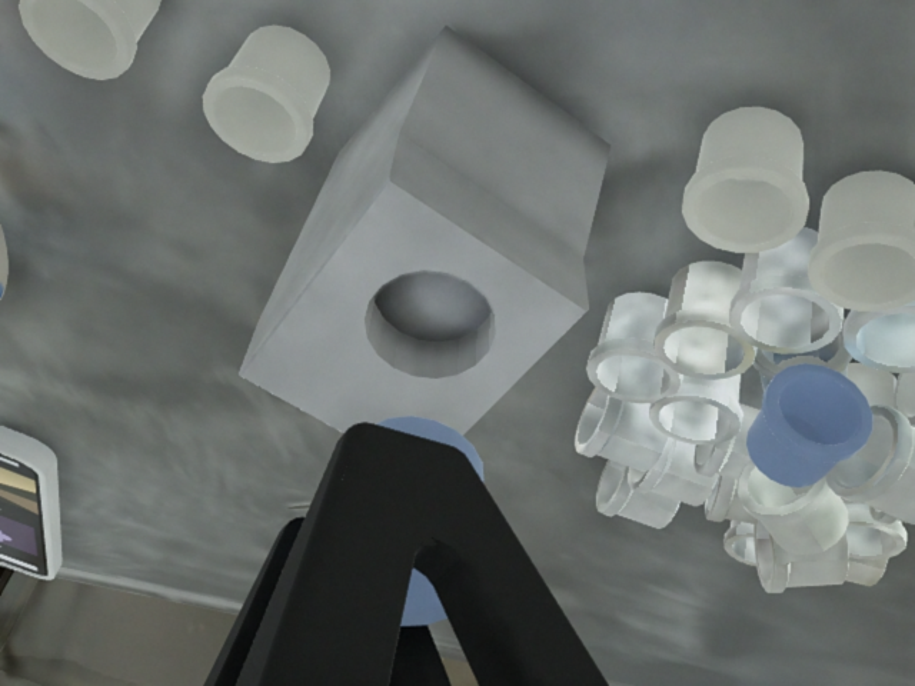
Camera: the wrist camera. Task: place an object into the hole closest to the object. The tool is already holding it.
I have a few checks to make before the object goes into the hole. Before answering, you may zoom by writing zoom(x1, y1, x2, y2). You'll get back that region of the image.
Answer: zoom(230, 180, 630, 580)
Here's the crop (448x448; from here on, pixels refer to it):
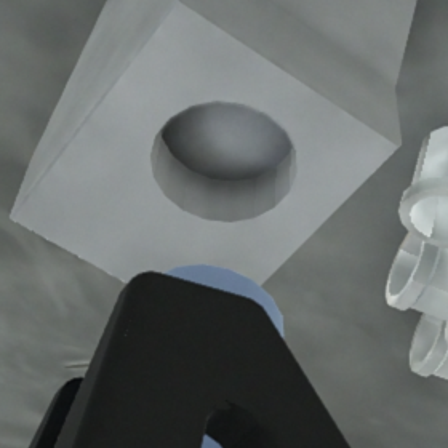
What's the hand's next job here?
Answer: Tilt the object's tail end 6° right, pivoting on its leading end. Shift the object 3.6 mm farther from the camera. Then push it straight in.
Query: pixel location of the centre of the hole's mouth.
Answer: (223, 164)
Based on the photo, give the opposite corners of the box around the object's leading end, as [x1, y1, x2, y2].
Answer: [138, 261, 284, 374]
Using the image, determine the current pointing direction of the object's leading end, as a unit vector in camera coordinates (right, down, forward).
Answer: [0.15, -0.57, 0.81]
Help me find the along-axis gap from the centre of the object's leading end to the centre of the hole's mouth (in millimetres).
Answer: 35.4 mm
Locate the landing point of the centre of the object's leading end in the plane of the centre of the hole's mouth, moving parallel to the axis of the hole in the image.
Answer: (230, 143)
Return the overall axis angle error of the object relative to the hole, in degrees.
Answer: 6°
